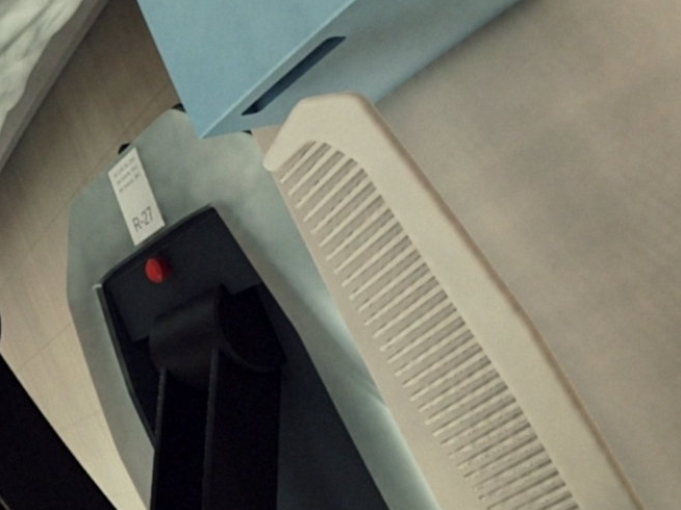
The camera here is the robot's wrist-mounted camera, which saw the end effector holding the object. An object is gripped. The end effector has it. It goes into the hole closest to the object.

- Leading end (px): (299, 102)
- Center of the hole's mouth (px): (290, 77)
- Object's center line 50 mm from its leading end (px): (459, 360)
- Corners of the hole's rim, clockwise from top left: (238, 116), (328, 36), (349, 36), (258, 113)
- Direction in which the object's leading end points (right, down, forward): [-0.53, -0.85, 0.01]
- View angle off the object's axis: 77.5 deg
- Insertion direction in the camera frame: [-0.45, -0.89, 0.07]
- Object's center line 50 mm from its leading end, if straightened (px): (437, 376)
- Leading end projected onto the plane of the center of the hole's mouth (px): (285, 73)
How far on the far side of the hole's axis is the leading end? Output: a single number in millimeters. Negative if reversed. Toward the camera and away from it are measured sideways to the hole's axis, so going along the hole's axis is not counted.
-3.7
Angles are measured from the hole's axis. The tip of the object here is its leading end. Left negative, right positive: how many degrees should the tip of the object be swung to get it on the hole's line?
5.1°
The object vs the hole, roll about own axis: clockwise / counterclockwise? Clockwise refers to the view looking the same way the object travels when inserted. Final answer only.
Clockwise
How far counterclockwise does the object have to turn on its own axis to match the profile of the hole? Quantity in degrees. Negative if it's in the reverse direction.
8.9
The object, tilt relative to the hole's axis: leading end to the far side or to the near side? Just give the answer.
Near side
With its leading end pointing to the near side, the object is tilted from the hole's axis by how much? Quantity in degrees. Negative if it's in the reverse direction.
3.3
